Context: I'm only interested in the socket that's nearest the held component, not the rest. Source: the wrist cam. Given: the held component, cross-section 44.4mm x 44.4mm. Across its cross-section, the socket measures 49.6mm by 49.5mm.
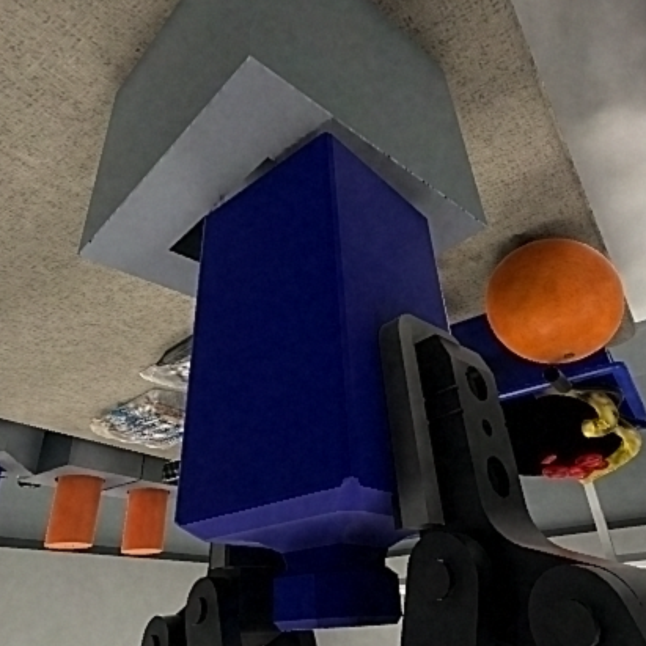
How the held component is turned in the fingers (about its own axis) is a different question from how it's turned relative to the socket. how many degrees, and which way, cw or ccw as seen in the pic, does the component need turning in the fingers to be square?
6° ccw
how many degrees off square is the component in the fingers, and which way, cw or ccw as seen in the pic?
6° cw
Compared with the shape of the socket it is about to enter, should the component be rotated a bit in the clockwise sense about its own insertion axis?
No
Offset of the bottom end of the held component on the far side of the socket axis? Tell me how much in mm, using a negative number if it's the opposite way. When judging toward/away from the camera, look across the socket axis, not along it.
-15
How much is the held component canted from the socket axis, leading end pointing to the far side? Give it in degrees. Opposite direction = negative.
0
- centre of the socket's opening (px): [282, 241]
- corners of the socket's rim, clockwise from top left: [167, 249], [267, 155], [398, 233], [293, 301]
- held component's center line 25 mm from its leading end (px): [322, 293]
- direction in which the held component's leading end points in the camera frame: [-0.05, -0.84, 0.55]
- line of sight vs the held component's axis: 50 degrees
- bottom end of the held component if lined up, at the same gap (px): [282, 251]
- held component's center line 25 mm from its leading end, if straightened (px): [322, 294]
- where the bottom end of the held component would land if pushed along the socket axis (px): [317, 206]
